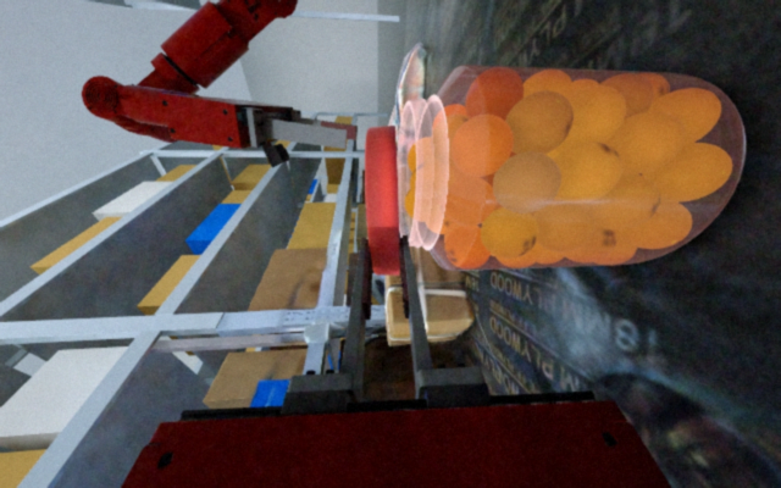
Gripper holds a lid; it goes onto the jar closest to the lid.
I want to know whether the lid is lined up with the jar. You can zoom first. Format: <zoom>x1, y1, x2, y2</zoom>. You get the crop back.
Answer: <zoom>280, 0, 670, 390</zoom>
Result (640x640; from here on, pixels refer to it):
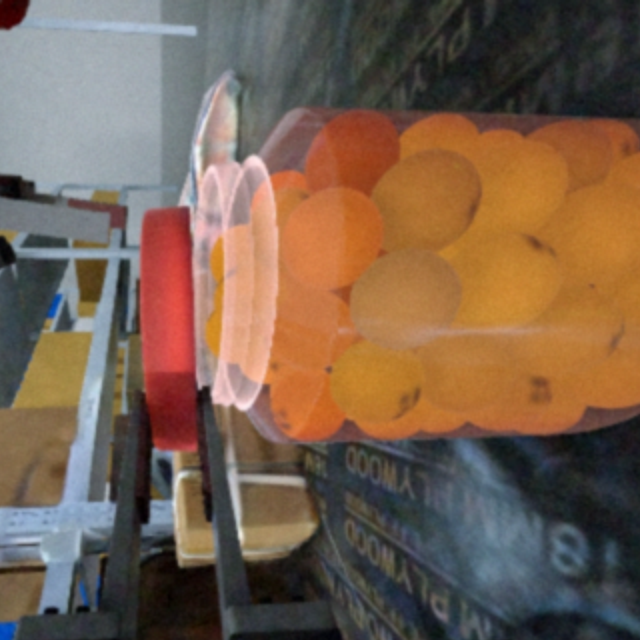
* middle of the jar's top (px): [204, 293]
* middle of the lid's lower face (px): [192, 334]
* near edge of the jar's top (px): [225, 285]
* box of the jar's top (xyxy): [191, 164, 225, 403]
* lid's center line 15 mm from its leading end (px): [164, 335]
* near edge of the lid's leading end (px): [195, 343]
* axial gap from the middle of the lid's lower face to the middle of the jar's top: 7 mm
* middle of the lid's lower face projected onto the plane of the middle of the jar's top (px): [205, 334]
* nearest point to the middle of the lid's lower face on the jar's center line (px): [191, 293]
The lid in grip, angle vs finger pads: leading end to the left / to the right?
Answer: right
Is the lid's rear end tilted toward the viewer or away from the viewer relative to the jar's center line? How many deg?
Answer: 5° away
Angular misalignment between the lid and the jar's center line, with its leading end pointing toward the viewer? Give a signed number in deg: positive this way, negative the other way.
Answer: 5
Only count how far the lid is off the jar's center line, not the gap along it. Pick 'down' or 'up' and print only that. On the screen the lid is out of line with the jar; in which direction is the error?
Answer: down
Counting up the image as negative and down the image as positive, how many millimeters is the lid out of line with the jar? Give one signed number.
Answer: +22 mm
